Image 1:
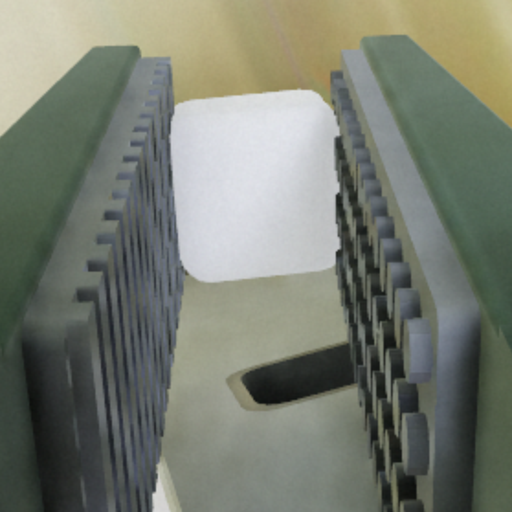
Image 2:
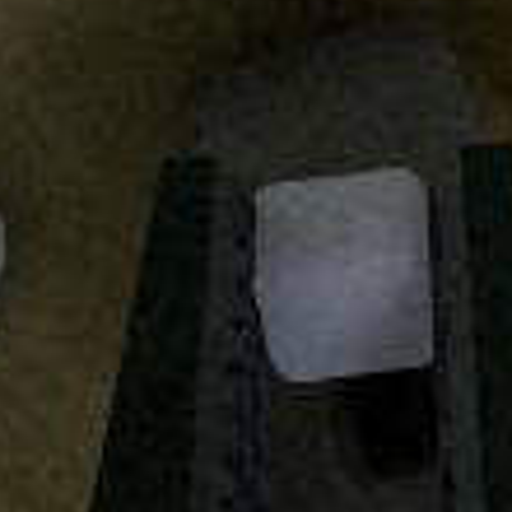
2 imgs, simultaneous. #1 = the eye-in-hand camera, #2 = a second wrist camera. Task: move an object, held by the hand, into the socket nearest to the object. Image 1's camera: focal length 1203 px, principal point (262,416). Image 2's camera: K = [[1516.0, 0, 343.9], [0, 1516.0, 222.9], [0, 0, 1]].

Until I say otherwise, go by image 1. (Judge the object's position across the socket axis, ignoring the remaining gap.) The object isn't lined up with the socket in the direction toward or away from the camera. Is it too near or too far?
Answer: Too near
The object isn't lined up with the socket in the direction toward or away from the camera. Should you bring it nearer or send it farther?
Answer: Farther
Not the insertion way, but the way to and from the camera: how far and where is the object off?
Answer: 2 mm too close to the camera
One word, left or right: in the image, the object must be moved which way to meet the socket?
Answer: right
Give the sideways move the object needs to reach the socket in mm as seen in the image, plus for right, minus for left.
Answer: +5 mm
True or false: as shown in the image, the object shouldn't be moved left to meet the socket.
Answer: True
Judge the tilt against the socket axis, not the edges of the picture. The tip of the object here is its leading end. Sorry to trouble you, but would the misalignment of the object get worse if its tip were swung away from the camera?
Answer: Yes
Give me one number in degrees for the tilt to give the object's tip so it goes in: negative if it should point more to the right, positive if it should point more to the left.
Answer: -8.2°
